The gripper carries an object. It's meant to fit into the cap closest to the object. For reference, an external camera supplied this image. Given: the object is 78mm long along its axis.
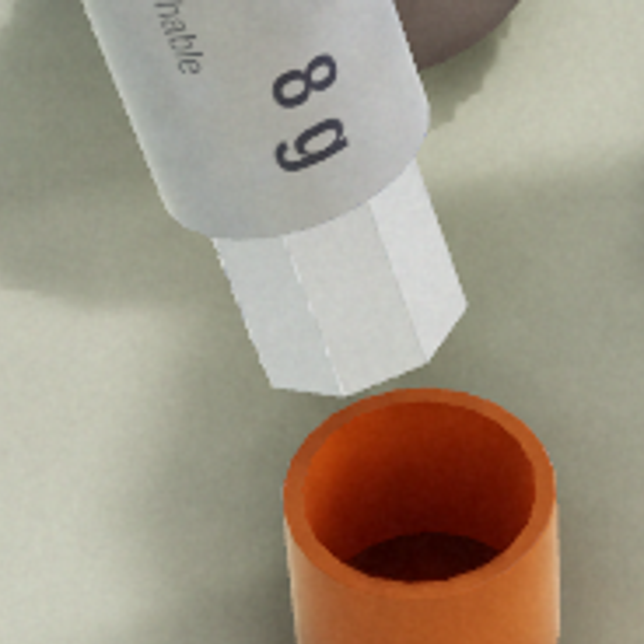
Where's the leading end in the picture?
(358, 323)

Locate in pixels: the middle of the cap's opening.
(419, 491)

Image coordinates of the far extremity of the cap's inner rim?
(412, 401)

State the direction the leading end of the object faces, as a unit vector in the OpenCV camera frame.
[0.33, 0.70, 0.63]

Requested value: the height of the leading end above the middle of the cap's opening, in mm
19.4 mm

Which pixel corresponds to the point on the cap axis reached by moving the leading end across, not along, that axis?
(408, 328)

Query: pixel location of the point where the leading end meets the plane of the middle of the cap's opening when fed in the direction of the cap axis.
(371, 485)

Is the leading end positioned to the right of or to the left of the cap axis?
Left

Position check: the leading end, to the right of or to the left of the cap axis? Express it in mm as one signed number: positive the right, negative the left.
-3.7

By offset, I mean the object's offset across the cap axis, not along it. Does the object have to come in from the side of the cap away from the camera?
Yes

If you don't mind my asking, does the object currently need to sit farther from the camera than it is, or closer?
closer

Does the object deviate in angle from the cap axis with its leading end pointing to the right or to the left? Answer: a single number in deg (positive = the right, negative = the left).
+13.1

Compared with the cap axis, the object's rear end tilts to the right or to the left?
Left

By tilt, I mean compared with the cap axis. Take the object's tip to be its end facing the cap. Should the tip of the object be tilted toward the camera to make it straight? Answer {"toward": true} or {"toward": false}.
{"toward": false}

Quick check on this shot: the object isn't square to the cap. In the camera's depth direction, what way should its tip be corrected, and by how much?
Away from the camera, 11.4°
